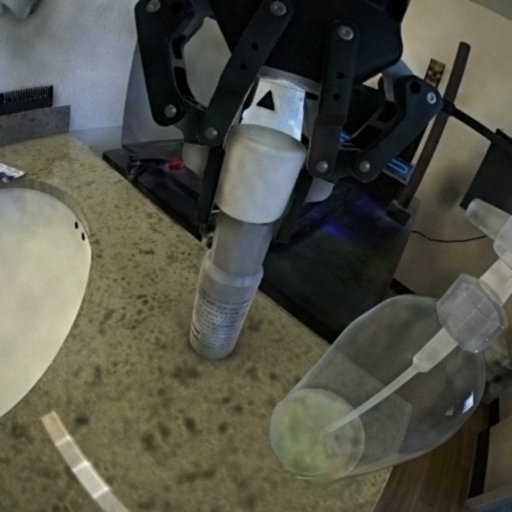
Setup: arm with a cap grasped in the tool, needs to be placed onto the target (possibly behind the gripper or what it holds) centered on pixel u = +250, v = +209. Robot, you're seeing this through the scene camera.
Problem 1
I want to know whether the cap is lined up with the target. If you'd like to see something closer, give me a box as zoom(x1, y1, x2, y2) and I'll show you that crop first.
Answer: zoom(160, 90, 330, 260)
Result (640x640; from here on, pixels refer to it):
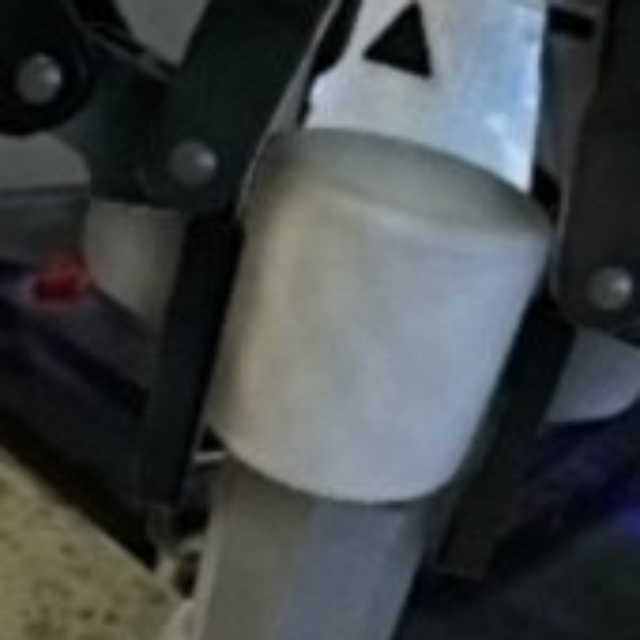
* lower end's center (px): (330, 426)
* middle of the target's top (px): (340, 450)
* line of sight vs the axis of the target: 64°
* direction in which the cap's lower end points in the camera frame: [-0.26, 0.69, 0.68]
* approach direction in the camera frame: [-0.27, 0.77, 0.58]
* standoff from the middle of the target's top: 2.8 mm
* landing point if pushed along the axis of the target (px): (325, 445)
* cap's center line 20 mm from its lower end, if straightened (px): (372, 288)
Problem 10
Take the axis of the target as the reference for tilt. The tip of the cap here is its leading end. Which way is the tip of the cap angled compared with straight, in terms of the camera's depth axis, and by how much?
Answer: Away from the camera, 8°
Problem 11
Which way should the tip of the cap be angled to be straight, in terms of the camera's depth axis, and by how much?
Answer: Toward the camera, 8°
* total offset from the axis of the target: 2.1 mm
